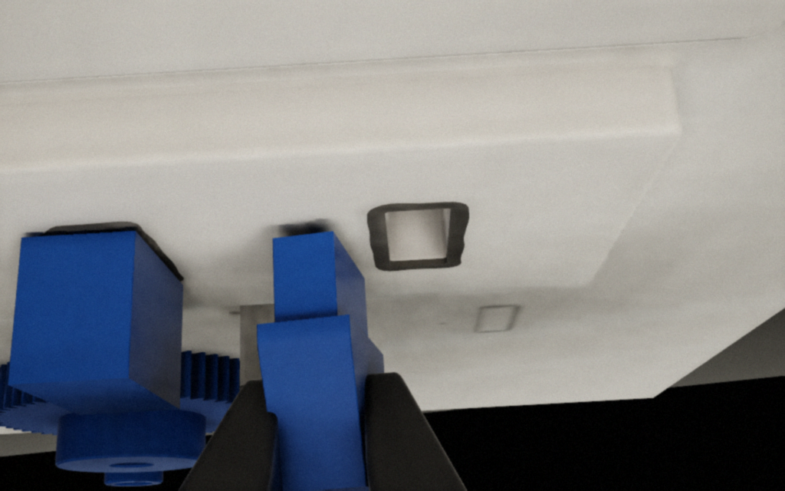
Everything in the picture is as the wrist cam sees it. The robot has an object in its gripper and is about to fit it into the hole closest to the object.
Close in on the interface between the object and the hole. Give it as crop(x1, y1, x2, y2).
crop(50, 71, 470, 491)
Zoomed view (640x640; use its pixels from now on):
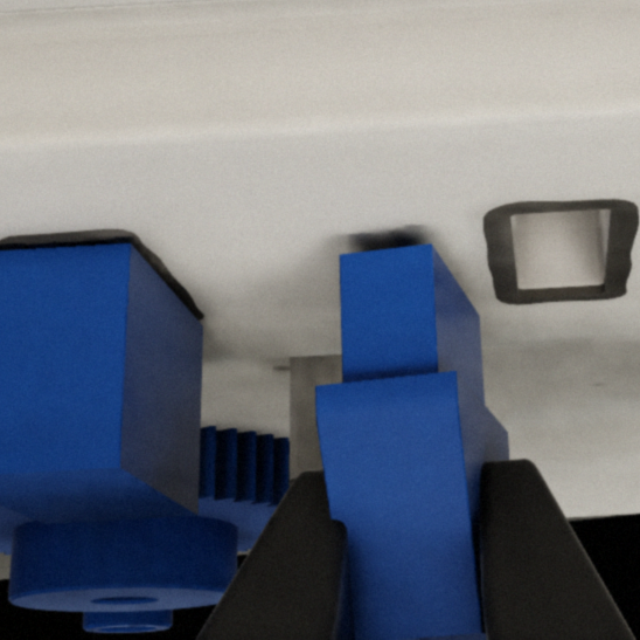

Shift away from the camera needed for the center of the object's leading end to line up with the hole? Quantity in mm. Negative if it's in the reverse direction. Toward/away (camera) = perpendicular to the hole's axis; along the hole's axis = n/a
0.4

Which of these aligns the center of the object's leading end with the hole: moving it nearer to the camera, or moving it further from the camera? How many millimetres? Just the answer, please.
0.4 mm further

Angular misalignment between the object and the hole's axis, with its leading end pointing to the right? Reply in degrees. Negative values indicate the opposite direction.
-1

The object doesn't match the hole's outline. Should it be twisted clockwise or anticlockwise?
clockwise

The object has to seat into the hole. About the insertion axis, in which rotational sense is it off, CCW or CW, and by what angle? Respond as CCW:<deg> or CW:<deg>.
CCW:7

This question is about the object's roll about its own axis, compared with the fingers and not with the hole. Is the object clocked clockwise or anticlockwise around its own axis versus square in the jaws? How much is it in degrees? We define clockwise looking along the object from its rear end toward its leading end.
9° anticlockwise

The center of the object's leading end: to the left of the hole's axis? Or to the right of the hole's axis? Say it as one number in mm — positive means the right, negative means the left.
-11.5

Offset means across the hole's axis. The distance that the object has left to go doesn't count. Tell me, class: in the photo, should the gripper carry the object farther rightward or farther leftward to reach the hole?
It should carry it farther rightward.
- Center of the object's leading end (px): (414, 287)
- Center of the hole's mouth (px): (561, 257)
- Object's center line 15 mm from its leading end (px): (423, 481)
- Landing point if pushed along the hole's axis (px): (414, 262)
